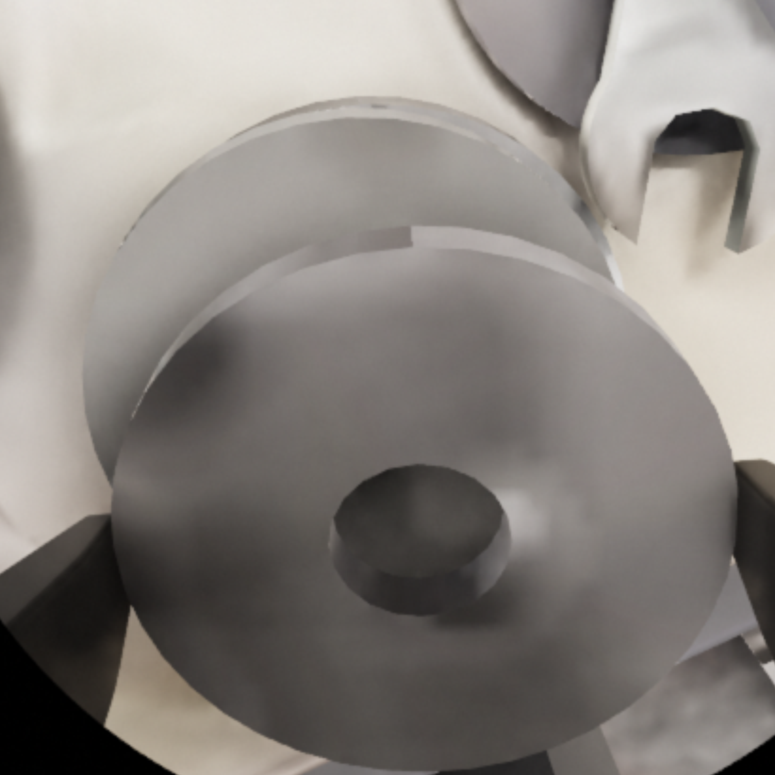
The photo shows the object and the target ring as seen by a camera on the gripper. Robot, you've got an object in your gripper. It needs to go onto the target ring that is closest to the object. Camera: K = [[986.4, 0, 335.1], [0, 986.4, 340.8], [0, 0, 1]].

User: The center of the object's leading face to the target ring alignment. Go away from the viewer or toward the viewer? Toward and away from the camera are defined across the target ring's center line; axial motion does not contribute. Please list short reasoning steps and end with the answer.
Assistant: Leading end at (417, 507), target ring at (359, 393)
Gap along the axis ≈ 14.4 mm
Pushed straight on, it lands at (403, 453)
Its miss has a component of 67.9 px away from the viewer
Scale that way ≈ 6.47 px/mm
Offset = 67.9 / 6.47 = 10.5 mm
So: Toward
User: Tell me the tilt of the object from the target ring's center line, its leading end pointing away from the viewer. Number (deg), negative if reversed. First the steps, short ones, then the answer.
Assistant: If it were straight, the object would be seen about 32° from end-on
It's seen about 34° from end-on
Its back end leans 34 - 32 = 2° away from the viewer, so its leading end points toward the viewer
So: -2
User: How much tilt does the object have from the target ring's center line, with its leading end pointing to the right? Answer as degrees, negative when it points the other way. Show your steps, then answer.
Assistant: Leading end at (417, 507)
10 mm back along its center line: (420, 555)
If it were straight, that would be at (428, 552)
The difference has a component of 8.3 px to the left
At about 8.55 px/mm, that's 8.3 / 8.55 = 1.0 mm
Its back end leans asin(1.0 / 10) = 6° that way, so its leading end points to the right
So: 6
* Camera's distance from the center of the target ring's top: 13.4 cm
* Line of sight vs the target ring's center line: 25 degrees
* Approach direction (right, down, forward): [-0.06, -0.37, 0.93]
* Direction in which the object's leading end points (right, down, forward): [0.04, -0.41, 0.91]
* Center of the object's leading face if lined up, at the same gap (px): (368, 442)
